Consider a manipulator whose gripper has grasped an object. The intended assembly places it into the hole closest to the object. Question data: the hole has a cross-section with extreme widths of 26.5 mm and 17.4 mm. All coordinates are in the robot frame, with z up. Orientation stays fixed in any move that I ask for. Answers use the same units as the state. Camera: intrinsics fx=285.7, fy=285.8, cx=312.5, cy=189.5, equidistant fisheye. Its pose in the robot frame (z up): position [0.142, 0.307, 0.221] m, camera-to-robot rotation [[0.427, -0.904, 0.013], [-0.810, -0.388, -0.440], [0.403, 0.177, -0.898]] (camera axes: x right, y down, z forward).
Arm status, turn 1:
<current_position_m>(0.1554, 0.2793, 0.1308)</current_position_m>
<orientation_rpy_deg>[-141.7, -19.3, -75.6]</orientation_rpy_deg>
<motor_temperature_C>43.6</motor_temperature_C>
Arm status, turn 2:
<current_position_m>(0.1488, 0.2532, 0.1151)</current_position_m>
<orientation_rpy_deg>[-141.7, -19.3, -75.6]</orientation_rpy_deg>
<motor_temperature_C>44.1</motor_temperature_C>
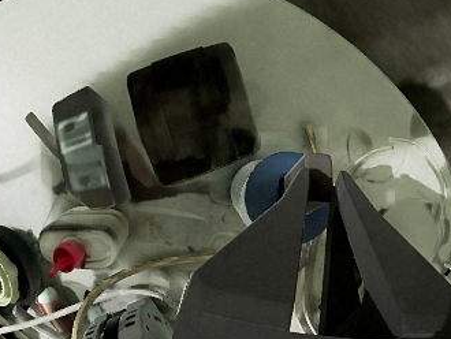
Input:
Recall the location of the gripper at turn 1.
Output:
(0.1554, 0.2793, 0.1308)
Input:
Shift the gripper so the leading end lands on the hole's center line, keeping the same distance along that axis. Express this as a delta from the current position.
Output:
(-0.0003, 0.0001, 0.0001)
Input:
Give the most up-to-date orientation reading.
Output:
[-141.7, -19.3, -75.6]
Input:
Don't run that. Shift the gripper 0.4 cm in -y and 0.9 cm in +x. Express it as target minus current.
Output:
(0.0090, -0.0040, 0.0000)
